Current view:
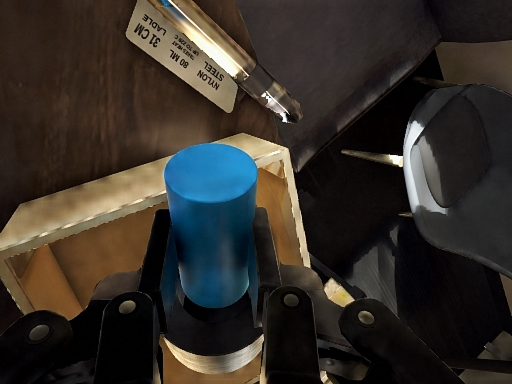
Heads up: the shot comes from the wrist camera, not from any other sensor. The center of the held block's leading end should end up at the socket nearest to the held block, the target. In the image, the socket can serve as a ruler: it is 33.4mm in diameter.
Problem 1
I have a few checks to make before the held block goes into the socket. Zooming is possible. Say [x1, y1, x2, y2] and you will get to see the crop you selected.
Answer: [90, 90, 340, 340]
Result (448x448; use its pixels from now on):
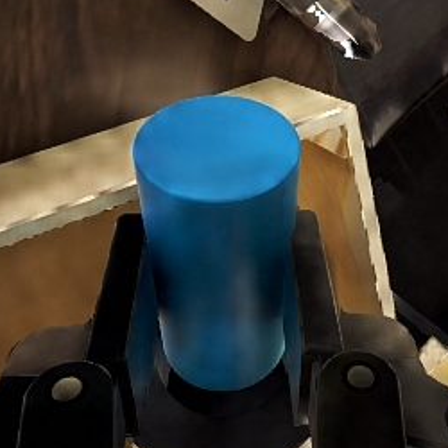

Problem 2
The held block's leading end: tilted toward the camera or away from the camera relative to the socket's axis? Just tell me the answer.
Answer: toward

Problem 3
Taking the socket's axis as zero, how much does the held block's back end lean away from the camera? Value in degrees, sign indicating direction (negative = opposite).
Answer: 11
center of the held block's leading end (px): [225, 336]
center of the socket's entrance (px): [224, 347]
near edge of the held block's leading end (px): [230, 392]
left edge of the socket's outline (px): [155, 355]
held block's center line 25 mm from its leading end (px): [222, 269]
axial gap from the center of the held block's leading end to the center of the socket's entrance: 6 mm
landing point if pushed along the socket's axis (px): [226, 346]
